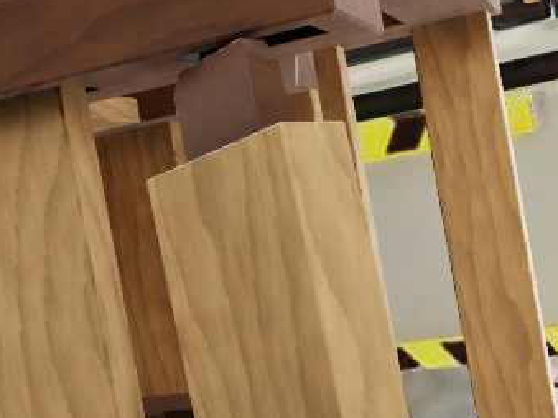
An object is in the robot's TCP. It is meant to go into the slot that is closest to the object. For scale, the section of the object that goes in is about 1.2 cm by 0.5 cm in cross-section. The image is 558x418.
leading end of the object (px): [220, 55]
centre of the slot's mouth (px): [250, 45]
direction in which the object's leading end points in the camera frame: [-0.21, -0.97, 0.09]
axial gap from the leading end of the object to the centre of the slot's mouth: 1.0 mm
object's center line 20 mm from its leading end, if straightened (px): [253, 246]
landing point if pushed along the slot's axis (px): [218, 45]
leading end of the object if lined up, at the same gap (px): [252, 55]
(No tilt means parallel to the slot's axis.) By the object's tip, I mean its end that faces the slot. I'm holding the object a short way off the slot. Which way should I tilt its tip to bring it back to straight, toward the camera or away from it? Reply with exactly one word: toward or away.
toward
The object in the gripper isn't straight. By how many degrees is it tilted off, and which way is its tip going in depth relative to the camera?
6°, tip away from the camera
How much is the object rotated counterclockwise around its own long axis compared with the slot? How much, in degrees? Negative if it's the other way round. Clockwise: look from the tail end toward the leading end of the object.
26
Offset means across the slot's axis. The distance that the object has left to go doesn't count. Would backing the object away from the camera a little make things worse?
No
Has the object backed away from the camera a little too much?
No
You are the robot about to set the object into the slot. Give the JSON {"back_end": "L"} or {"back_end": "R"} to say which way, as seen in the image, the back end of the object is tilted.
{"back_end": "R"}
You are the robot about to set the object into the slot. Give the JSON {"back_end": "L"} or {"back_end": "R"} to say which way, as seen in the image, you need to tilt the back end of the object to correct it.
{"back_end": "L"}
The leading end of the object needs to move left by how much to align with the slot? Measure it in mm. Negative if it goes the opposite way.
-3.3
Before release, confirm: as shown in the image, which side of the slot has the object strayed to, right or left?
Left
